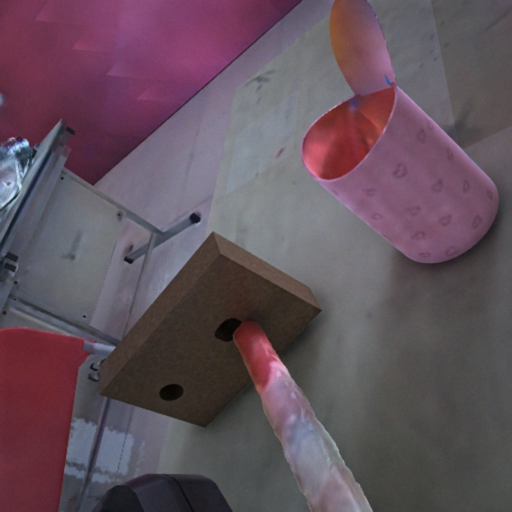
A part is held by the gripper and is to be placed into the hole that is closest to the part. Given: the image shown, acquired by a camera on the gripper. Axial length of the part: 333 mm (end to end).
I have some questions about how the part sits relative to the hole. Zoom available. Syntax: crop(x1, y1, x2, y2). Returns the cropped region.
crop(160, 270, 320, 430)
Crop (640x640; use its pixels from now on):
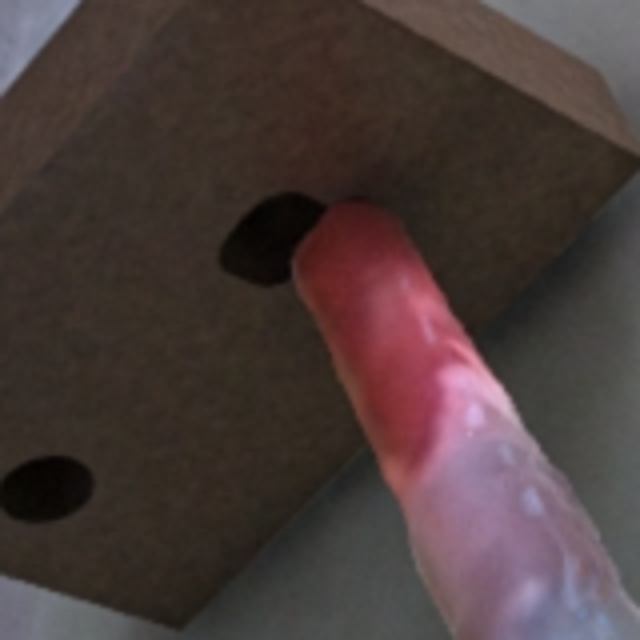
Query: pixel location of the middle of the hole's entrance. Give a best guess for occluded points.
(277, 240)
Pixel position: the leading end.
(347, 248)
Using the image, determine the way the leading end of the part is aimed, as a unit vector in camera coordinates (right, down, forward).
[-0.27, -0.35, 0.90]
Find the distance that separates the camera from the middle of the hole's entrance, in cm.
32.7 cm
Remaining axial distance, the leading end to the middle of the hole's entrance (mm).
3.6 mm
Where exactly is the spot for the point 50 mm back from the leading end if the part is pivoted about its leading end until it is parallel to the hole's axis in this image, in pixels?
(427, 485)
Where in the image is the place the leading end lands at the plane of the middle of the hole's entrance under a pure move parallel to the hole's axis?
(342, 234)
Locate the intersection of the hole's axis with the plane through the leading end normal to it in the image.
(282, 255)
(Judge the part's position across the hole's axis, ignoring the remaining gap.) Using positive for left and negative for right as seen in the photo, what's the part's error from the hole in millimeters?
-10.5 mm
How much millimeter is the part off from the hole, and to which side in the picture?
10.5 mm to the right
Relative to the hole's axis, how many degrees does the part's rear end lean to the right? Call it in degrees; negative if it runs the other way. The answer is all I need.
5
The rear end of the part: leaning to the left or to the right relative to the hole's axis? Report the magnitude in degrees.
Right, 5°
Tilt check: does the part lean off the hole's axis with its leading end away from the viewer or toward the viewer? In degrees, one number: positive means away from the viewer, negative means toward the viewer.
12
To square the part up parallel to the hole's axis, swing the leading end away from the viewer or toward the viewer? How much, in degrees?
Toward, 12°
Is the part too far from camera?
Yes
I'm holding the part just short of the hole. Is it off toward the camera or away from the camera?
It's off away from the camera.
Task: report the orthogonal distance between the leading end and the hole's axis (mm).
11.0 mm
